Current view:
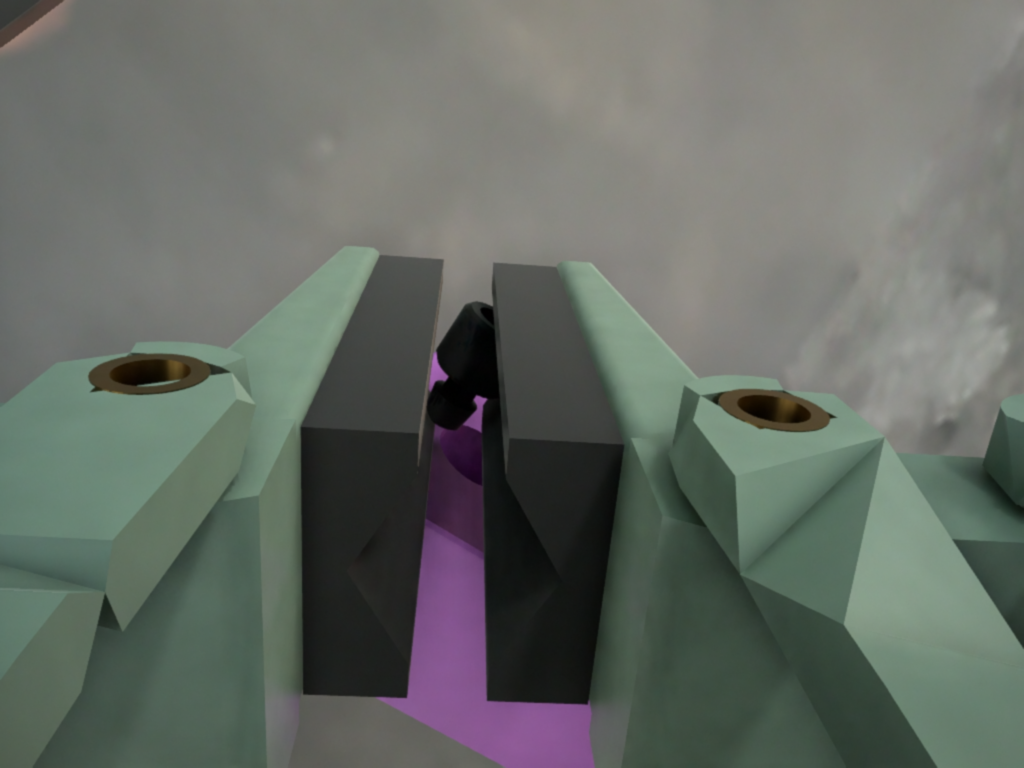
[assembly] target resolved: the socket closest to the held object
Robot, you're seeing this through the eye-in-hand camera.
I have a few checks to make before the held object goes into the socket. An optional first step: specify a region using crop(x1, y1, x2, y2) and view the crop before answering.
crop(270, 270, 580, 580)
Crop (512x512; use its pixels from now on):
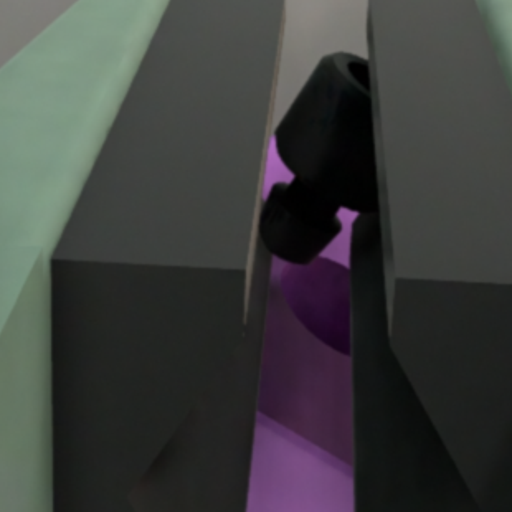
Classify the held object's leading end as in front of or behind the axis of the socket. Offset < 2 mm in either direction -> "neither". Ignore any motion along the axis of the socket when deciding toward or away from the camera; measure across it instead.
in front
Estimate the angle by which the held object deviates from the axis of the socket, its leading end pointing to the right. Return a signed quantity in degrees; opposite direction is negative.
4
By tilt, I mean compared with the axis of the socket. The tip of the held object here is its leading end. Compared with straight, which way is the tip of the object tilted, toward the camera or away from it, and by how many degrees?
Toward the camera, 9°
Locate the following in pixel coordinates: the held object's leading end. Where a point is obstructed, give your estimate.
[280, 247]
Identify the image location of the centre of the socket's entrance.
[340, 306]
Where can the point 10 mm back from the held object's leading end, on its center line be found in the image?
[354, 137]
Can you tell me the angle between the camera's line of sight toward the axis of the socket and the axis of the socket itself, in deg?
58
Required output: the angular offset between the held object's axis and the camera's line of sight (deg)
68
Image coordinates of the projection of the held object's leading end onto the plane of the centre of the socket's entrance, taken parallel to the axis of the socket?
[257, 277]
